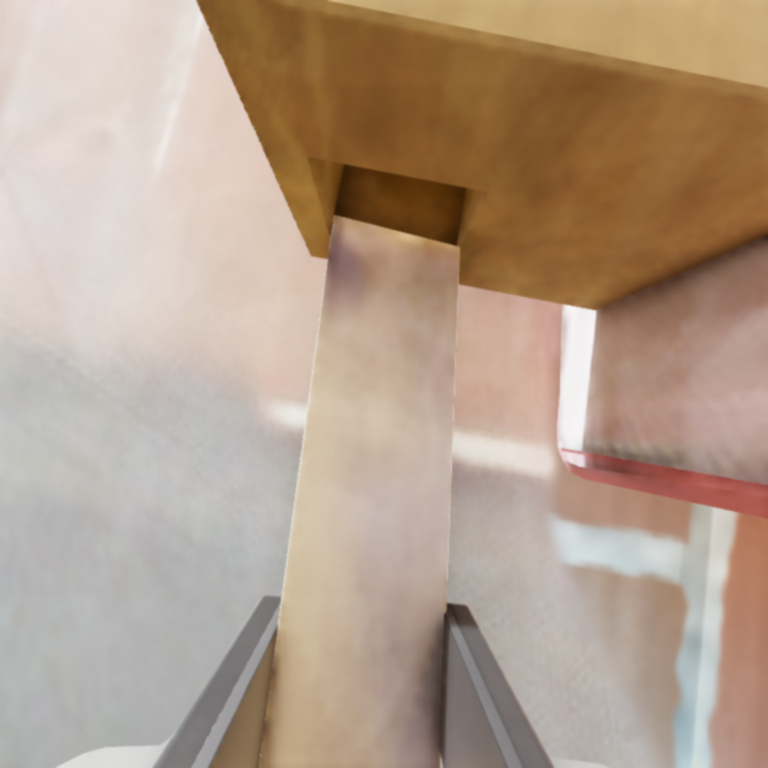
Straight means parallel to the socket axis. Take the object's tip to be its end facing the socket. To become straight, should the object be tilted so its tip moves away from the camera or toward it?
It should be tilted so its tip moves toward the camera.

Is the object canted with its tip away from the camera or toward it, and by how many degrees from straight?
Tip away from the camera, 6°

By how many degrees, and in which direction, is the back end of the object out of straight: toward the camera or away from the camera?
6°, toward the camera

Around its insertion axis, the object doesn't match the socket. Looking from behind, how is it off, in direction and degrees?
Clockwise by 10°

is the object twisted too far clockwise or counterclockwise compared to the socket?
clockwise

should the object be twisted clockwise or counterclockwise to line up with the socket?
counterclockwise

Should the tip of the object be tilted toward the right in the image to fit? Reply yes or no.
yes

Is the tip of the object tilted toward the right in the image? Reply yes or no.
no

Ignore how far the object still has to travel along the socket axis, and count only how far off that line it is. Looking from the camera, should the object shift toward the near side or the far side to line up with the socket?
Near side

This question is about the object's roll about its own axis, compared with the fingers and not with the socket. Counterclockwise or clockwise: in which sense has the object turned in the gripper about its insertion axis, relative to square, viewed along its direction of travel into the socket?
Clockwise

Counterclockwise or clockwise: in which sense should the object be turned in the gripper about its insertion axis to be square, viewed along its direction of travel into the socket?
Counterclockwise
